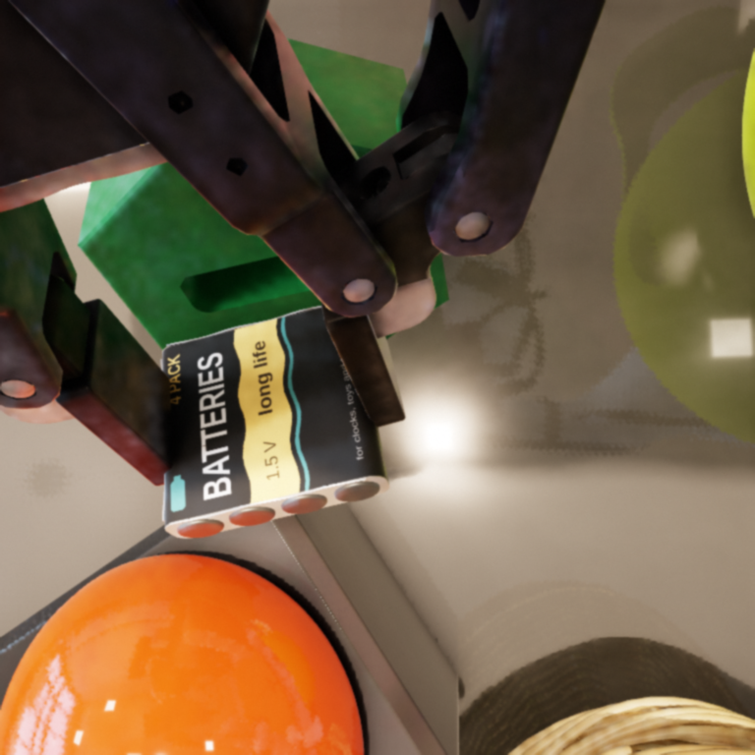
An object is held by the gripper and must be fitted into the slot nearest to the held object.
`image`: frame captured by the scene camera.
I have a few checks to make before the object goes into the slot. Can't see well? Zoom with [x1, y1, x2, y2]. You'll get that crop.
[110, 170, 520, 580]
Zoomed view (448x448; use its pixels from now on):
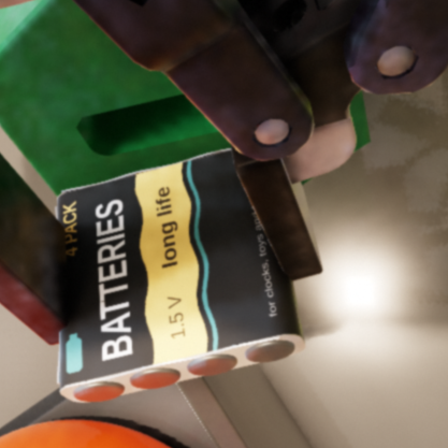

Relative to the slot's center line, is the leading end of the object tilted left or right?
left

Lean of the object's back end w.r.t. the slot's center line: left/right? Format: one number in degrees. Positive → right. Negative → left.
+4

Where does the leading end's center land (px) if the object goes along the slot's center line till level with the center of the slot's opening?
(162, 129)

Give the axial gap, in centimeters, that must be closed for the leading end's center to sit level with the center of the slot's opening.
1.40 cm

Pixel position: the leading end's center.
(163, 178)

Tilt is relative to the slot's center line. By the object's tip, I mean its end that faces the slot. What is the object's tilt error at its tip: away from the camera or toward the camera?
The tip is off by 5° toward the camera.

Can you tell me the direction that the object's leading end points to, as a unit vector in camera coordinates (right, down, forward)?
[-0.17, -0.85, 0.49]

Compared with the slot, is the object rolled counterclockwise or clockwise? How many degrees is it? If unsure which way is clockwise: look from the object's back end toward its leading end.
0 degrees

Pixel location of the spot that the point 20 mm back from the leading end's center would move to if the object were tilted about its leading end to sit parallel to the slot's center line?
(164, 258)

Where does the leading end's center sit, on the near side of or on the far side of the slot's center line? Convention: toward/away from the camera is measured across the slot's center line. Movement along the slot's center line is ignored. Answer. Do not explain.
far side

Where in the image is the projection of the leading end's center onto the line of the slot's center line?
(188, 166)

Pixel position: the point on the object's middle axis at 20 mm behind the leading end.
(172, 262)

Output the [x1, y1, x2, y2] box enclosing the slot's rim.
[70, 70, 297, 158]

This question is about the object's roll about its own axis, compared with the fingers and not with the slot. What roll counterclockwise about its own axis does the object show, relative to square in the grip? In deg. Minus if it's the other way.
0
